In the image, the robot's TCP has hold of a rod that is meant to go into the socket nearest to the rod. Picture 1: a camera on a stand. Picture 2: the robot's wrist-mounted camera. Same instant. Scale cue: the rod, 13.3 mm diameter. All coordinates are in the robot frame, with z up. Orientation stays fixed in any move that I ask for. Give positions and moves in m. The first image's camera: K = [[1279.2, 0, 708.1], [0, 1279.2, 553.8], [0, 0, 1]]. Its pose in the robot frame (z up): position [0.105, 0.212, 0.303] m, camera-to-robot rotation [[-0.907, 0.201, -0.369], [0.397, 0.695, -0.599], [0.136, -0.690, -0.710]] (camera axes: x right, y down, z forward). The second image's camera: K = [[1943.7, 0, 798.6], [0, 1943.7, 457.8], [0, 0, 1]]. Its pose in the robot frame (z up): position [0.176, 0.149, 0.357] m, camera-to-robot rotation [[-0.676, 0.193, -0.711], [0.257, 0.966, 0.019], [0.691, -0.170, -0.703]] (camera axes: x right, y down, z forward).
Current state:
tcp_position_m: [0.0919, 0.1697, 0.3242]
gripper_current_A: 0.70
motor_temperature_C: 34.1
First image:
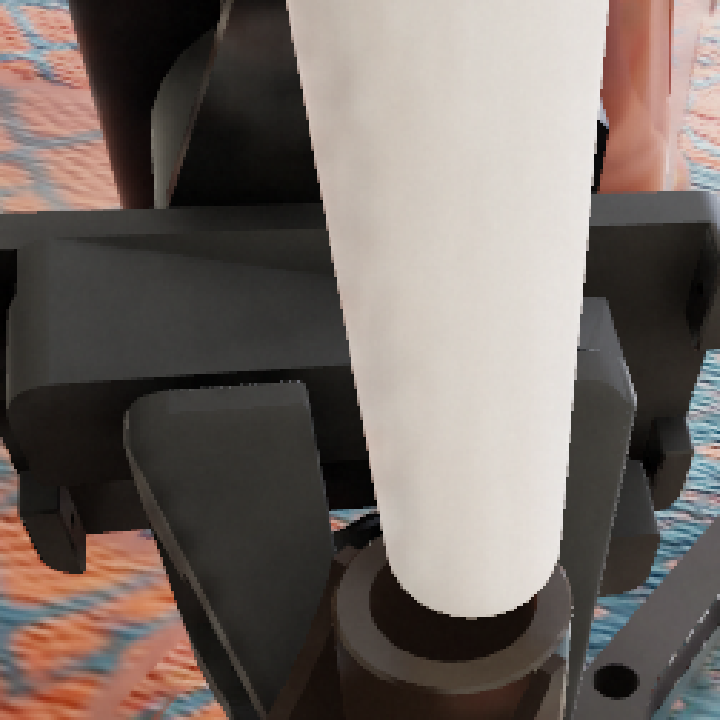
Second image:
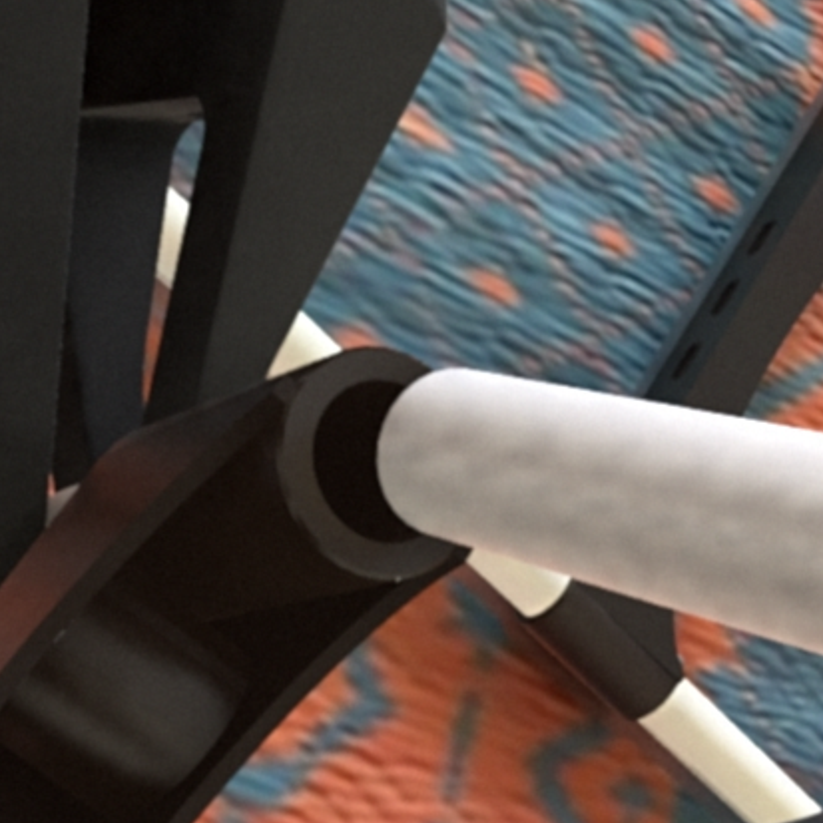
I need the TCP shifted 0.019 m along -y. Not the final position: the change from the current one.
[0.0000, -0.0190, 0.0000]
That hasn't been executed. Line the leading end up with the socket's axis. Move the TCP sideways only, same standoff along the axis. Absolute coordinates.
[0.0932, 0.1688, 0.3242]
